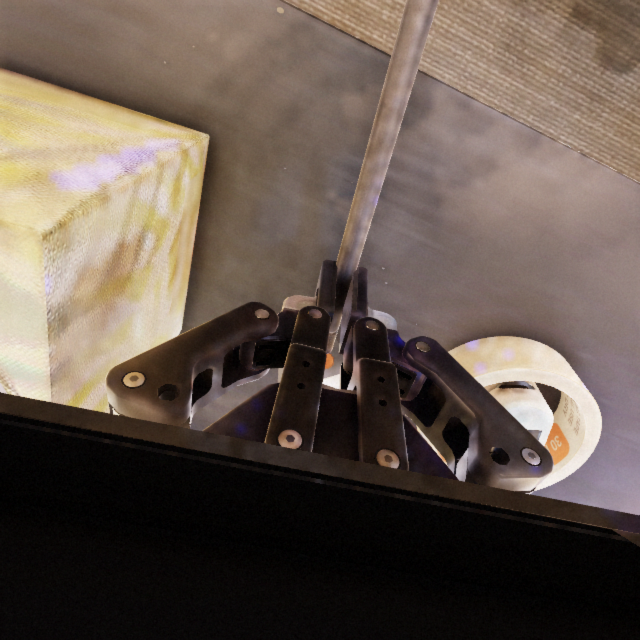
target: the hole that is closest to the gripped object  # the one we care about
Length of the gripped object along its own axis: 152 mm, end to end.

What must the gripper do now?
Swing the gripped object's tail end 5° to the left and 3° nearer to the camera, pivoting on its leading end. Shift the gripped object 5 mm nearer to the camera. Then guide it straight in.

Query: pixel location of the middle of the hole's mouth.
(319, 359)

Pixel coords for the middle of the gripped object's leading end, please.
(322, 348)

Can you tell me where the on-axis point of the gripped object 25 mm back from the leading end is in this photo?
(333, 310)

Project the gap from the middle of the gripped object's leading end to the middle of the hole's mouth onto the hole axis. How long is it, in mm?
3 mm

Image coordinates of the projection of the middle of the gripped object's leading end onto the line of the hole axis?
(320, 355)

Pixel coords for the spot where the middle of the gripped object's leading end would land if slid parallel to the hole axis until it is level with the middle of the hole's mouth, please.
(322, 352)

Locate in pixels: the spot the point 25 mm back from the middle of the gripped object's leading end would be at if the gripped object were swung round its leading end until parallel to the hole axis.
(328, 311)
